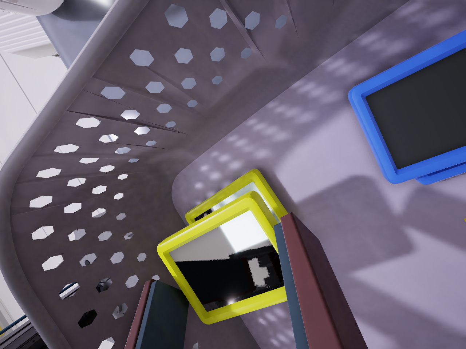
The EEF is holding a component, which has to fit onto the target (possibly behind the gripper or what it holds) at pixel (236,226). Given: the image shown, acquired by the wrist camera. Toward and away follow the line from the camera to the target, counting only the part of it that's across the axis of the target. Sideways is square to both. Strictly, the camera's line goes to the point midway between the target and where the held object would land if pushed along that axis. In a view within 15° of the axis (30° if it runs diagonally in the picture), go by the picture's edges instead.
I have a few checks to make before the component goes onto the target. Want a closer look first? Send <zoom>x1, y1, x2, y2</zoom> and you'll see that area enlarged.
<zoom>130, 109, 370, 349</zoom>
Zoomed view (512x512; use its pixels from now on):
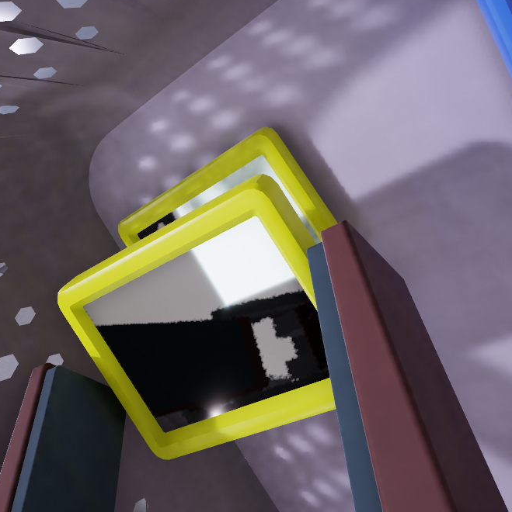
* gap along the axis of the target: 28.0 mm
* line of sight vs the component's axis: 39 degrees
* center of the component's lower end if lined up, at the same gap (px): [182, 309]
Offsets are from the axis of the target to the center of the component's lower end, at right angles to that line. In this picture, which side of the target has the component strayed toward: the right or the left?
It has strayed toward the right.
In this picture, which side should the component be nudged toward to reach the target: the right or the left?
It should be nudged toward the left.
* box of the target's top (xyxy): [110, 128, 363, 353]
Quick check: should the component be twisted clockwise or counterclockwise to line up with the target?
counterclockwise
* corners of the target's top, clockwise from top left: [110, 228], [263, 128], [363, 275], [195, 353]
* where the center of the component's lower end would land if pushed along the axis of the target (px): [253, 255]
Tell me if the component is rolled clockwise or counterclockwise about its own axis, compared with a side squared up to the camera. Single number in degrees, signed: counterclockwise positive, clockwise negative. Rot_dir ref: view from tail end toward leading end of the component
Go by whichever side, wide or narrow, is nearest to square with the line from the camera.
-29
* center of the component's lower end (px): [215, 317]
